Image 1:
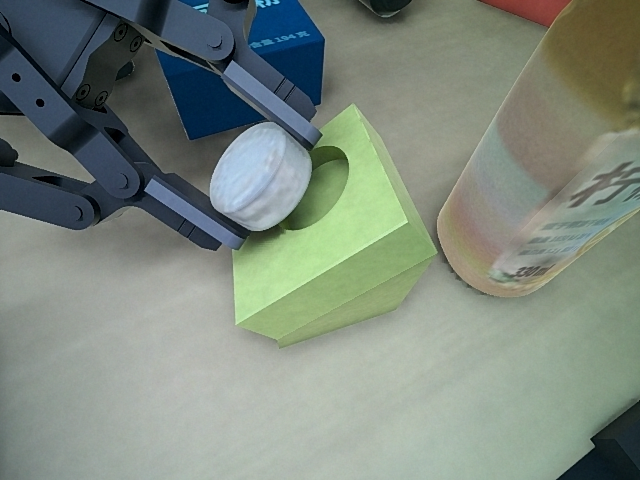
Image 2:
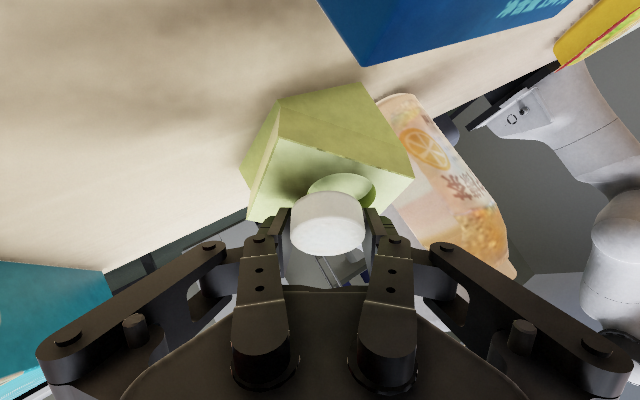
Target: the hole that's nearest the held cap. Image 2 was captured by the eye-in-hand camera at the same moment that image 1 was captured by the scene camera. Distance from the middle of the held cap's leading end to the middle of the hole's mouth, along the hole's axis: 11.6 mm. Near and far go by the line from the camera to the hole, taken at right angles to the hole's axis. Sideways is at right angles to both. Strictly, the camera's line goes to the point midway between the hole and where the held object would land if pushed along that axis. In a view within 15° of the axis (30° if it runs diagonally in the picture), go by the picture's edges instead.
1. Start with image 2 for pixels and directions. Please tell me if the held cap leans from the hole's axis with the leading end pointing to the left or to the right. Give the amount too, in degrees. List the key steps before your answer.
Leading end at [326, 212]
10 mm back along its center line: [327, 228]
If it were straight, that would be at [327, 228]
The difference has a component of 0.0 px to the right
At about 1.9 px/mm, that's 0.0 / 1.9 = 0.0 mm
Its tail end leans asin(0.0 / 10) = 0° that way
Answer: 0°
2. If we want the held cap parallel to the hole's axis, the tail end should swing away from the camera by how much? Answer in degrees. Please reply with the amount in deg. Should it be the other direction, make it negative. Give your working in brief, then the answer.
If it were straight, the held cap would be seen about 54° from end-on
It's seen about 54° from end-on
Its tail end leans 54 - 54 = 0°
Answer: 0
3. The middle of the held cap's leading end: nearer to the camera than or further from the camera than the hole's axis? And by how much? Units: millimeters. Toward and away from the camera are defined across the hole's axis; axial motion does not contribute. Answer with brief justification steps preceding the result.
Image 2: leading end at [326, 212], hole at [341, 197]
Image 1: leading end at [274, 187], hole at [308, 186]
Let g be the gap along the axis, d the offset away from image 2's camera, and s the offset to the right in image 2
s ≈ -8.9 mm
In image 2 it looks 7.5 mm out along the axis: 0.77 g + 0.63 d + 0.02 s = 7.5
In image 1 it looks 10.1 mm out along the axis: 0.81 g - 0.59 d + 0.04 s = 10.1
Solving: g = 11.5 mm, d = -1.9 mm
Answer: Nearer, 1.9 mm
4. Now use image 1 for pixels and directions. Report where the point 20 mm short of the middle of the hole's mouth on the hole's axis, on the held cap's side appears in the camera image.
[275, 159]
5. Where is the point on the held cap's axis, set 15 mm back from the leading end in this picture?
[246, 166]
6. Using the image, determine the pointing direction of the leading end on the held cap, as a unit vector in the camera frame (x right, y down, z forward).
[0.59, 0.42, 0.69]
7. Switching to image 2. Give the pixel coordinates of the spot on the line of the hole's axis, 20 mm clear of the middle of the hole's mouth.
[343, 226]
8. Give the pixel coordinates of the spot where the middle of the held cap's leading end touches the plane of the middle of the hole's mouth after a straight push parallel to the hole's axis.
[325, 196]
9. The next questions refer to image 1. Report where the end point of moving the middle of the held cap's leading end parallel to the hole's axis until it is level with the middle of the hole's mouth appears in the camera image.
[293, 202]
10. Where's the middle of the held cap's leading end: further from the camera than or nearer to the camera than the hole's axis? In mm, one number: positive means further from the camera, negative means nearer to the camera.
1.7
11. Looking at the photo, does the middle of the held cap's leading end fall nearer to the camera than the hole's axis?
No
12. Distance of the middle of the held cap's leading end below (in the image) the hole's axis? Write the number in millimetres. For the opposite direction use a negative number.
9.0
